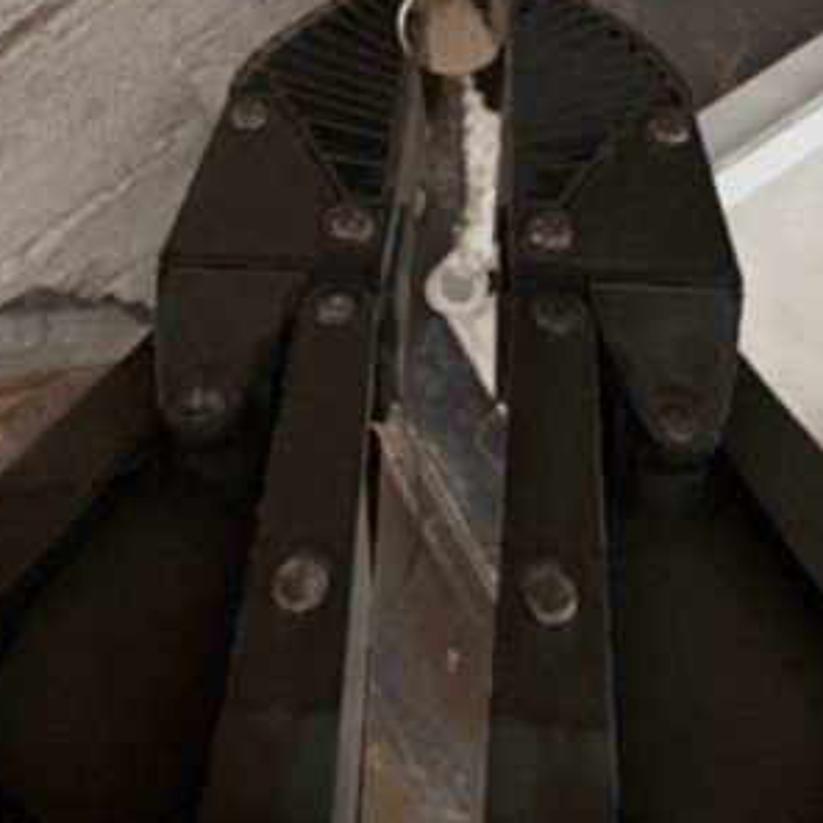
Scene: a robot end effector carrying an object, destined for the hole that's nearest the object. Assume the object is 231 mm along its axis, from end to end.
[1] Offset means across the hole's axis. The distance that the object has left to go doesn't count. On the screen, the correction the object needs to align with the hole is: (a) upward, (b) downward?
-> (b) downward

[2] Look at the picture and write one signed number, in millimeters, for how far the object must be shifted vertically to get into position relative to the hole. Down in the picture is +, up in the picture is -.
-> +8.5 mm

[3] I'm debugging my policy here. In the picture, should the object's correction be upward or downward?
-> Downward

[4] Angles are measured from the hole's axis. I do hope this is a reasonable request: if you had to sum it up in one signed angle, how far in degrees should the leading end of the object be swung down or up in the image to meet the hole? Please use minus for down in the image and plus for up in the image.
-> +3°

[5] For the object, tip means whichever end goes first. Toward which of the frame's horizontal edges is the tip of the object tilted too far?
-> Toward the bottom edge

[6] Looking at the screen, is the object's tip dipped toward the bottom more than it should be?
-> Yes

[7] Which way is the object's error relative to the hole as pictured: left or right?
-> Right

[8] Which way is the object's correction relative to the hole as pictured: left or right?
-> Left

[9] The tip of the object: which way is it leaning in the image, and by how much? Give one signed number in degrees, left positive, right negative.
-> -7°

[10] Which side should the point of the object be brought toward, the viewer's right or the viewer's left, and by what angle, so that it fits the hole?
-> The viewer's left, 7°

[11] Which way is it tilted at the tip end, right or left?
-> right
